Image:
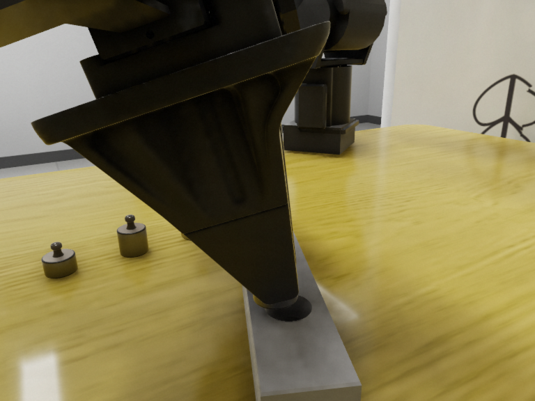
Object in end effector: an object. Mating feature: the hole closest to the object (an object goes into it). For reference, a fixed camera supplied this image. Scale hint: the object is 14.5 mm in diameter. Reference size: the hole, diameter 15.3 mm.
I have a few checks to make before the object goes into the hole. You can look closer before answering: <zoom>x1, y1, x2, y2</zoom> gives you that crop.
<zoom>230, 240, 360, 370</zoom>
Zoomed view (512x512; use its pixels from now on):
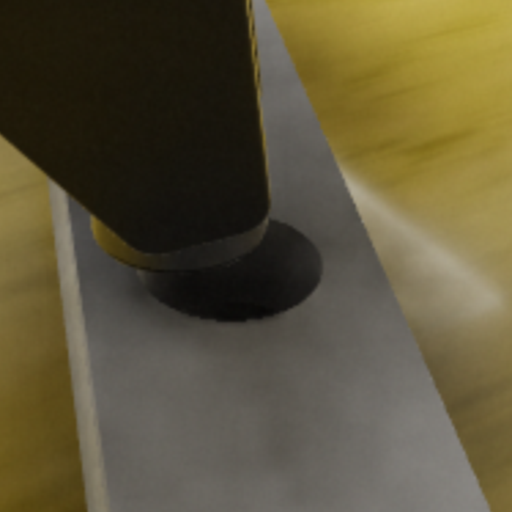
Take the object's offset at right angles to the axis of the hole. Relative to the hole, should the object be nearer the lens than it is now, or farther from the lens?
Nearer
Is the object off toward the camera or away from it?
away
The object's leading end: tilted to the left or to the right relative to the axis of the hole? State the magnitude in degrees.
1° right
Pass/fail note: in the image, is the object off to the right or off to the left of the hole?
Off to the left
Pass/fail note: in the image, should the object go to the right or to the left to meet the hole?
To the right
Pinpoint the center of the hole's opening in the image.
(229, 263)
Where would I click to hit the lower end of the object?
(179, 227)
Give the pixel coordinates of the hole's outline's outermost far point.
(228, 212)
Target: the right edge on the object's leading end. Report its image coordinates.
(267, 226)
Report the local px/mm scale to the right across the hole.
12.1
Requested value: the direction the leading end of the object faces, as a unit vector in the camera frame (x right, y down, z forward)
[0.04, 0.95, 0.32]
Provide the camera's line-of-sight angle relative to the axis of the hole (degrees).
56
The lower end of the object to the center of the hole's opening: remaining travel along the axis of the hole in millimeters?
3 mm
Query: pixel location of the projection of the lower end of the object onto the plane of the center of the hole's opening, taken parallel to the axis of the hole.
(180, 253)
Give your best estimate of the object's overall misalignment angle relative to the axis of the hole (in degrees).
2
